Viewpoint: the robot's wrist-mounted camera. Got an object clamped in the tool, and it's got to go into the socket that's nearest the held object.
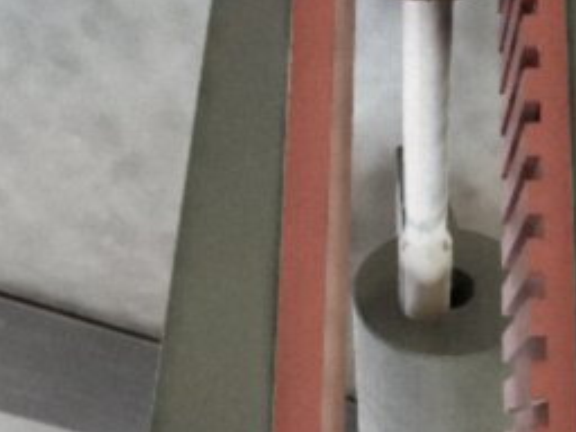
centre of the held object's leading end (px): [424, 302]
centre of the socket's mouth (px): [445, 287]
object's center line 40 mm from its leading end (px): [427, 32]
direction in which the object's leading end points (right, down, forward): [0.00, 0.72, 0.70]
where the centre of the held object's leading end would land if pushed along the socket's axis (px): [424, 311]
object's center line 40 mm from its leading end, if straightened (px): [427, 3]

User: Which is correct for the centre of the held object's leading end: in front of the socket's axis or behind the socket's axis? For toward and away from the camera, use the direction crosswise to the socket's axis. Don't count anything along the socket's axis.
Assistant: in front

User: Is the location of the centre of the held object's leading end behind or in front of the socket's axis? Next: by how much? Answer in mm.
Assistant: in front, 4 mm

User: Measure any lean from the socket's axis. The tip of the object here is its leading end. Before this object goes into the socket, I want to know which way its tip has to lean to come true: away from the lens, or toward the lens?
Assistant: Toward the lens

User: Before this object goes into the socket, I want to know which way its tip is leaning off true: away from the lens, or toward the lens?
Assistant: Away from the lens
